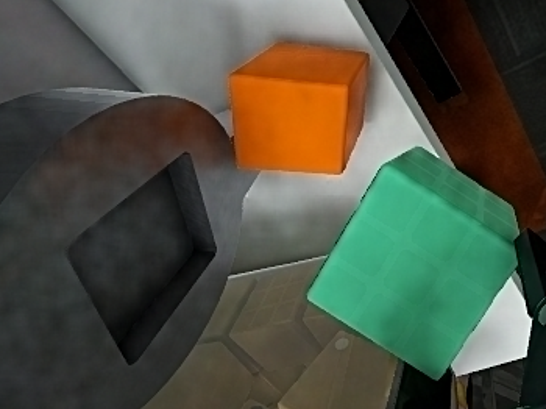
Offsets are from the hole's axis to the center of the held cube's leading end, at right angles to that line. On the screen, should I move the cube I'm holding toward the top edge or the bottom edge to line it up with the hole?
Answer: bottom
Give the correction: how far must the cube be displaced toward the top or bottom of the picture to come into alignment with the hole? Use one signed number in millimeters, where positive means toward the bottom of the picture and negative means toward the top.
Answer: +22.7 mm
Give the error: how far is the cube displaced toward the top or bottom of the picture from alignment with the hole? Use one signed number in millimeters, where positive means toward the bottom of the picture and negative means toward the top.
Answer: -22.7 mm
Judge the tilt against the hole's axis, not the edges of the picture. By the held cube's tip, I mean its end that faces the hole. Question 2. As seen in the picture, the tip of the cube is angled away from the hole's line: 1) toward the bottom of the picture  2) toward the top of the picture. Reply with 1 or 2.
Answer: 2
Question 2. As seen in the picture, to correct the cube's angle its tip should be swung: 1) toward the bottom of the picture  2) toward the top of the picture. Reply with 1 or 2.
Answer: 1
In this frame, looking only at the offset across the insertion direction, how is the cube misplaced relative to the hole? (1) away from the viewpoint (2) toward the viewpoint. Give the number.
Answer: 2
